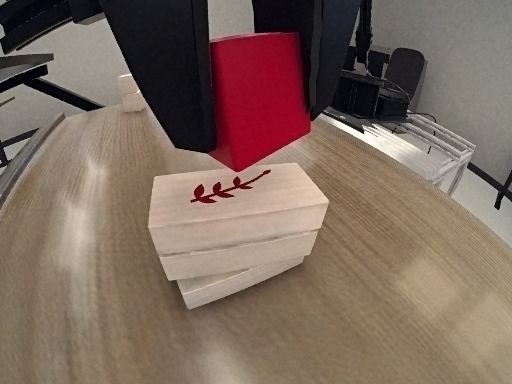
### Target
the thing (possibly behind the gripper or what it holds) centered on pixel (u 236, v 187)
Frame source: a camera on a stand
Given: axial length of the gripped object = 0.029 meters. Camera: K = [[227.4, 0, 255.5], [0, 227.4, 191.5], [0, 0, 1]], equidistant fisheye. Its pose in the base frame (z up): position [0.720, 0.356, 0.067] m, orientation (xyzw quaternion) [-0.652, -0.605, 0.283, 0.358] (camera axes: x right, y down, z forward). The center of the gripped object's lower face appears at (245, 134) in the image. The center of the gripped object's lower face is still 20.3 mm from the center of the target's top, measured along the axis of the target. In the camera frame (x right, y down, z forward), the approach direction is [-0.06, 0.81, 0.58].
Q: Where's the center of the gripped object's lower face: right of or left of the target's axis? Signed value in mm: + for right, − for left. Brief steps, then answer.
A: Leading end at (245, 134), target at (236, 187)
Gap along the axis ≈ 20.3 mm
Pushed straight on, it lands at (243, 188)
Its miss has a component of 7.0 px right
Scale that way ≈ 2.84 px/mm
Offset = 7.0 / 2.84 = 2.5 mm
So: 2.5

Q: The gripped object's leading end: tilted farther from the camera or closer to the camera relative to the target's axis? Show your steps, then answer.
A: If it were straight, the gripped object would be seen about 69° from end-on
It's seen about 64° from end-on
Its top leans 69 - 64 = 5° closer to the camera, so its leading end points farther from the camera
So: farther

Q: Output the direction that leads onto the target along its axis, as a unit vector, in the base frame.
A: [0.00, 0.00, -1.00]

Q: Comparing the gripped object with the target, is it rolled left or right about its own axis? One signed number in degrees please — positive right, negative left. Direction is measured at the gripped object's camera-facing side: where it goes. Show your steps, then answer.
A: Across its leading end, its midline runs from (206, 153) to (278, 119)
Matched to the target, that would run from (199, 145) to (288, 125)
So it's rolled about 25° right
So: 25

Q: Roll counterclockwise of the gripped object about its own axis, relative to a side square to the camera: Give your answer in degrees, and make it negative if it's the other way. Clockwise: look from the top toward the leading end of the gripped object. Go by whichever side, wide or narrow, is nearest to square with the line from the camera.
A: 36

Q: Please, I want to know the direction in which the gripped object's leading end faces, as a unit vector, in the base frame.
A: [-0.07, 0.17, -0.98]

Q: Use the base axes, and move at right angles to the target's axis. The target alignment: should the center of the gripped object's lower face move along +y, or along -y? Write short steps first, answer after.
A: Move right ≈ -2.5 mm, along [0.07, 1.00, 0.00]
Move farther from the camera ≈ 0.9 mm, along [-1.00, 0.07, 0.00]
y: -2.5 × 1.0 + 0.9 × 0.07 = -2.4 mm
So: -y

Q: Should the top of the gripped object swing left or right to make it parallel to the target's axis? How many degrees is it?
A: right, 10 degrees

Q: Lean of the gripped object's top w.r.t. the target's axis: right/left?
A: left

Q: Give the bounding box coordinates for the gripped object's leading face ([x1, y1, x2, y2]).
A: [184, 110, 312, 174]

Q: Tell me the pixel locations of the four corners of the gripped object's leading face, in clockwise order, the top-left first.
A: (184, 139), (250, 110), (312, 131), (237, 174)

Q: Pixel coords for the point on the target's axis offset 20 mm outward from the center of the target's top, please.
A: (237, 133)

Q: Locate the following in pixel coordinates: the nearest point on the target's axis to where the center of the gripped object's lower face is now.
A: (237, 133)

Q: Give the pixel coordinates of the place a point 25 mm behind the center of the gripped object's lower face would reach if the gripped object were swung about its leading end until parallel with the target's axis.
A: (250, 51)
